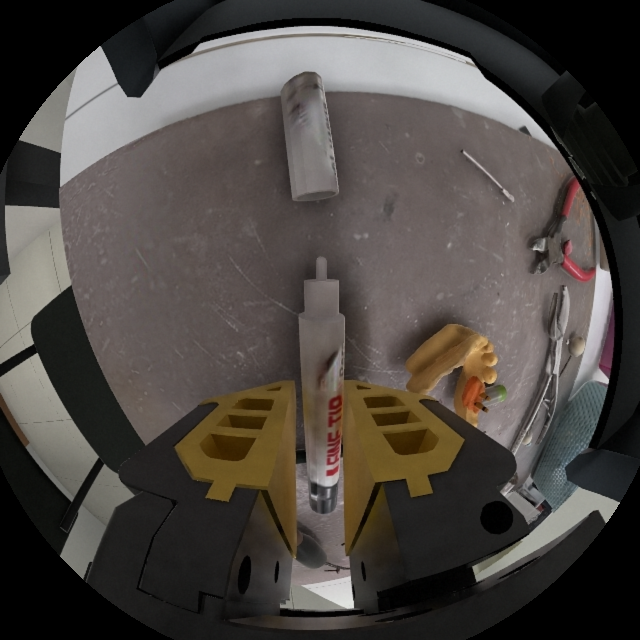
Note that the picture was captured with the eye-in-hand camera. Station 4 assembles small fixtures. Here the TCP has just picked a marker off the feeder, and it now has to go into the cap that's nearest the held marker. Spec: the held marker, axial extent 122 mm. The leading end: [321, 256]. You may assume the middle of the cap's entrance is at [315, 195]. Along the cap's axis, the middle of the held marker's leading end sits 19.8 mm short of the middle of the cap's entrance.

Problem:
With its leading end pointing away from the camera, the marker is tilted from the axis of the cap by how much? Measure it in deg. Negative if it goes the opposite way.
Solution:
+4

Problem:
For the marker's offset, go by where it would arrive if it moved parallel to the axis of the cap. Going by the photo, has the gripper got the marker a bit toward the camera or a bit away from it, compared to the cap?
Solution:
A bit toward the camera, 3 mm.

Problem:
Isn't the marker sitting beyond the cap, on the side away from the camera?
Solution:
No

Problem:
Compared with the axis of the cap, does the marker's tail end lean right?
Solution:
no

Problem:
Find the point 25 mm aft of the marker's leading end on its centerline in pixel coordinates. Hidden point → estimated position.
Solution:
[322, 333]

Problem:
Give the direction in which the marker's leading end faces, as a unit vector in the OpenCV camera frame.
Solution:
[-0.01, -0.97, -0.25]

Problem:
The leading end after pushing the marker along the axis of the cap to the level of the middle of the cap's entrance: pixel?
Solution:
[314, 194]

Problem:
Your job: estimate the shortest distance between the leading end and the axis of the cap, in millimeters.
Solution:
3
